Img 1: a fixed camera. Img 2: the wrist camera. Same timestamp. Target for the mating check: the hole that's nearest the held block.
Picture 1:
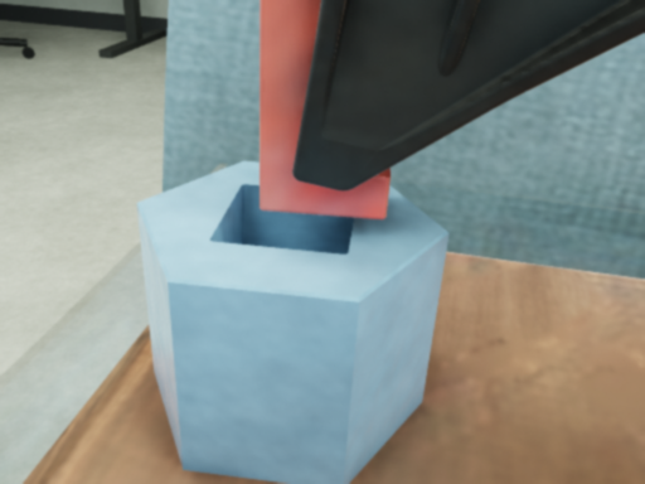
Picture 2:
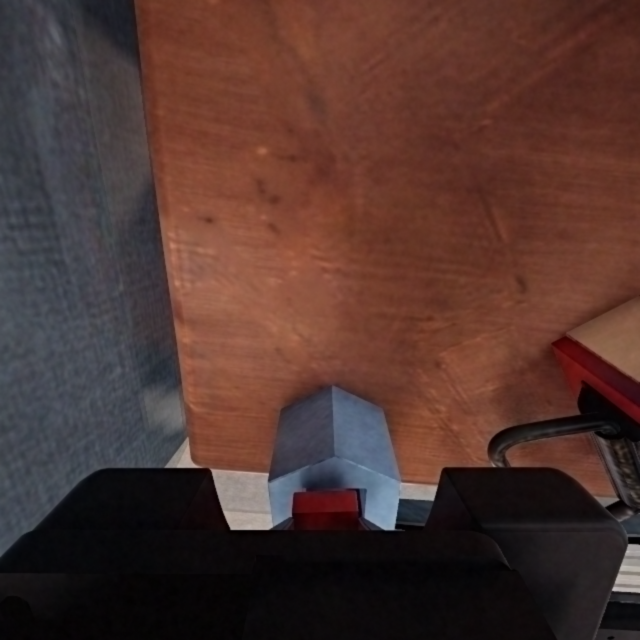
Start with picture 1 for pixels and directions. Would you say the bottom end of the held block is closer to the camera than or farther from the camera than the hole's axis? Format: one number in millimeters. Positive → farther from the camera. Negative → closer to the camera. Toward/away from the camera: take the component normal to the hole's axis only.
+3.0

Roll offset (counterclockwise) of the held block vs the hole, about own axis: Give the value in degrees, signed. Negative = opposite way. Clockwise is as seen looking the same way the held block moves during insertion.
+3

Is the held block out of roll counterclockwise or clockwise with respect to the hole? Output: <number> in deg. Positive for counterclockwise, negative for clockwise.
+3
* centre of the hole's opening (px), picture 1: [289, 215]
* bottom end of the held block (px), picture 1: [326, 189]
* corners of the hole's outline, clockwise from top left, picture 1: [242, 183], [358, 194], [348, 254], [208, 241]
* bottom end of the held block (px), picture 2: [326, 509]
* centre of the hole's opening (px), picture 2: [334, 508]
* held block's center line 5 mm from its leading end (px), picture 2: [326, 520]
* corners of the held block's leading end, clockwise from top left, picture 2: [293, 491], [356, 489], [356, 526], [298, 528]
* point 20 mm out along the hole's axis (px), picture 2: [335, 552]
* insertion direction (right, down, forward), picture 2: [0.01, -0.43, 0.90]
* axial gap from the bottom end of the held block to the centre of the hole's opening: 5.8 mm
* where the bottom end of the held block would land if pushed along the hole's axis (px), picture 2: [326, 498]
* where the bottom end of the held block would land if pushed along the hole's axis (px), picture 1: [325, 211]
